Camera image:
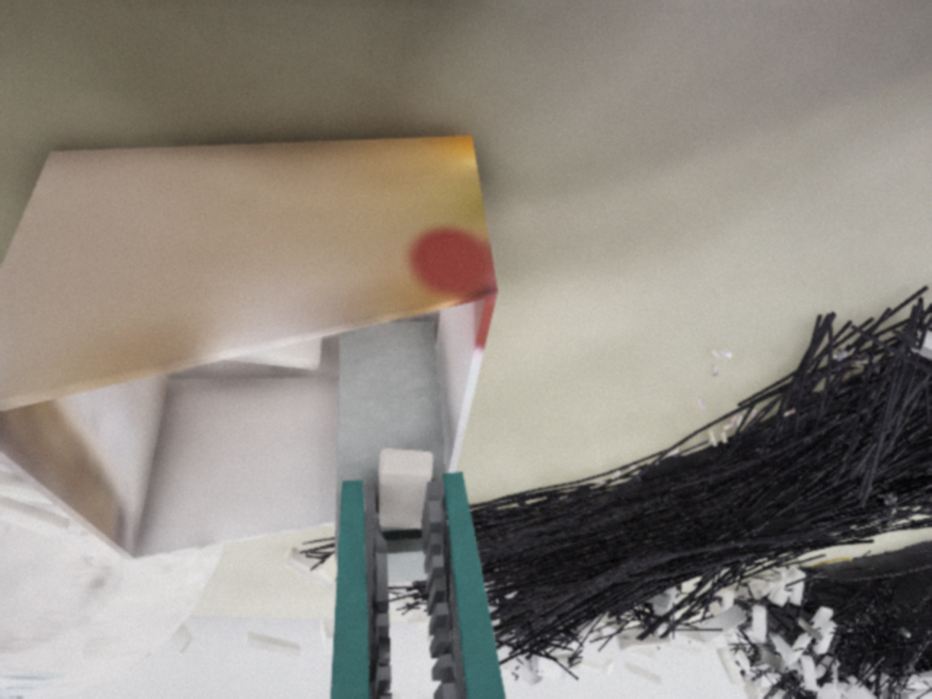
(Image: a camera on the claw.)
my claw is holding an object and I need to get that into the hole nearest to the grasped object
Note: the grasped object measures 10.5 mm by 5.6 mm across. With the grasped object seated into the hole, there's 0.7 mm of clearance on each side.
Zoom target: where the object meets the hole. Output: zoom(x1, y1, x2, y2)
zoom(330, 450, 480, 600)
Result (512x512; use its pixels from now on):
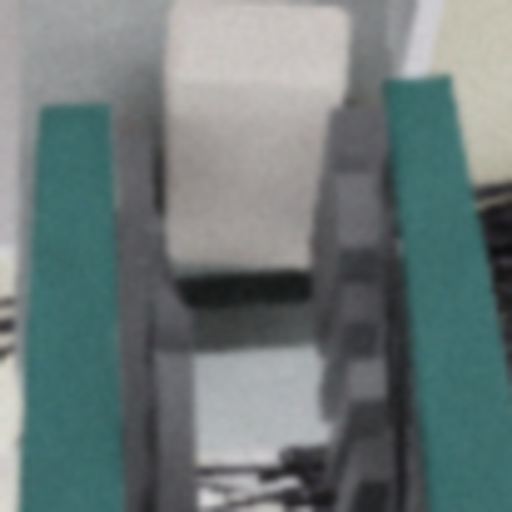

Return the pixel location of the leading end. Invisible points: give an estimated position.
[245, 229]

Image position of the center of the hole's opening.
[244, 255]

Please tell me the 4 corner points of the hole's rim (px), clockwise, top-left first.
[157, 211], [325, 201], [331, 299], [159, 311]

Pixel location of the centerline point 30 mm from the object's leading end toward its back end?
[258, 55]

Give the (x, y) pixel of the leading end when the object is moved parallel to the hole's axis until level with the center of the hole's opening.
[245, 233]

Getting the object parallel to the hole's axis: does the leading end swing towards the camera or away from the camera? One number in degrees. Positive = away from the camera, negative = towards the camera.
0.7

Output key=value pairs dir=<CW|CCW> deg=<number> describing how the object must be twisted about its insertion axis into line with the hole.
dir=CCW deg=6.9

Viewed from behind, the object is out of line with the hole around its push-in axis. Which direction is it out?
Clockwise

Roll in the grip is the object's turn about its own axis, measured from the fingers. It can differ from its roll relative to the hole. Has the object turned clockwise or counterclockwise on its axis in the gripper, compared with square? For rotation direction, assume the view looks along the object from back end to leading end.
clockwise

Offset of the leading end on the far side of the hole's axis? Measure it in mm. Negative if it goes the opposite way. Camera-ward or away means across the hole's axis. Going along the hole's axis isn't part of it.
1.6

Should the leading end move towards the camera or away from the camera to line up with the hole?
towards
